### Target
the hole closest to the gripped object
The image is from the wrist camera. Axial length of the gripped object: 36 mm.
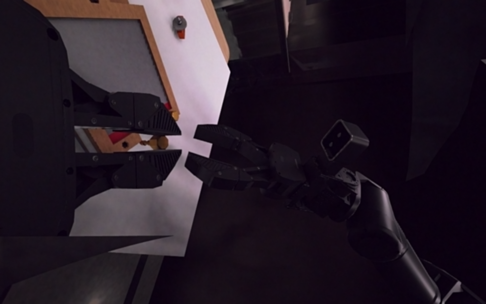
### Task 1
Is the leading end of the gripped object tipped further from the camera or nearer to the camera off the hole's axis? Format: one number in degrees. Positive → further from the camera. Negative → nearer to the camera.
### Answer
+8
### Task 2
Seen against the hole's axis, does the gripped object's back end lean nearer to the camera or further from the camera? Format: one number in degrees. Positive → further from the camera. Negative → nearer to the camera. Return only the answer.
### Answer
-8
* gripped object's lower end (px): (140, 143)
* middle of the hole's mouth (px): (125, 145)
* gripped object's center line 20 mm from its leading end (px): (152, 142)
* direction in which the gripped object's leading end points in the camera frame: [-0.89, 0.00, 0.45]
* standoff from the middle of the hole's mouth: 2.23 cm
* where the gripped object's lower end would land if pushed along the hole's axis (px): (125, 143)
